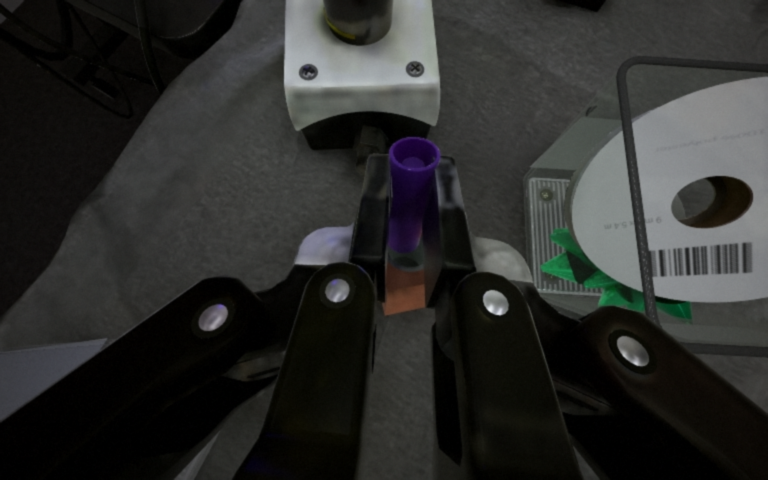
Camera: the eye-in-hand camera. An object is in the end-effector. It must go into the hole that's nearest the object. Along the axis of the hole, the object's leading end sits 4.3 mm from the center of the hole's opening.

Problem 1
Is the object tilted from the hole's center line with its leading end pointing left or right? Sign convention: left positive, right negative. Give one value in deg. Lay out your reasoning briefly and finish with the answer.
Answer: Leading end at [402, 239]
30 mm back along its center line: [409, 190]
If it were straight, that would be at [412, 181]
The difference has a component of 1.1 px left
At about 3.07 px/mm, that's 1.1 / 3.07 = 0.4 mm
Its rear end leans asin(0.4 / 30) = 1° that way, so its leading end points right
=> -1
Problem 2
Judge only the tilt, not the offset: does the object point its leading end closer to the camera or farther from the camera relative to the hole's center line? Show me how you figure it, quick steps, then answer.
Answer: If it were straight, the object would be seen about 41° from end-on
It's seen about 31° from end-on
Its rear end leans 41 - 31 = 10° closer to the camera, so its leading end points farther from the camera
=> Farther
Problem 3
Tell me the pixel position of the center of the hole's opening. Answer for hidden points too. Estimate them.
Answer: [408, 250]
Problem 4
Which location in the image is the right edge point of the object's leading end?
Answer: [419, 241]
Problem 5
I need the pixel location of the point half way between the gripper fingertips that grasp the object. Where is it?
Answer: [409, 183]
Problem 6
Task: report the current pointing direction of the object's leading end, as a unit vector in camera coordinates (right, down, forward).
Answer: [0.00, 0.51, 0.86]
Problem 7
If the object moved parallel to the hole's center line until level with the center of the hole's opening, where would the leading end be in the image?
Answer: [401, 245]
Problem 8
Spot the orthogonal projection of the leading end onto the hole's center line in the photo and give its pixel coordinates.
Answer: [409, 244]
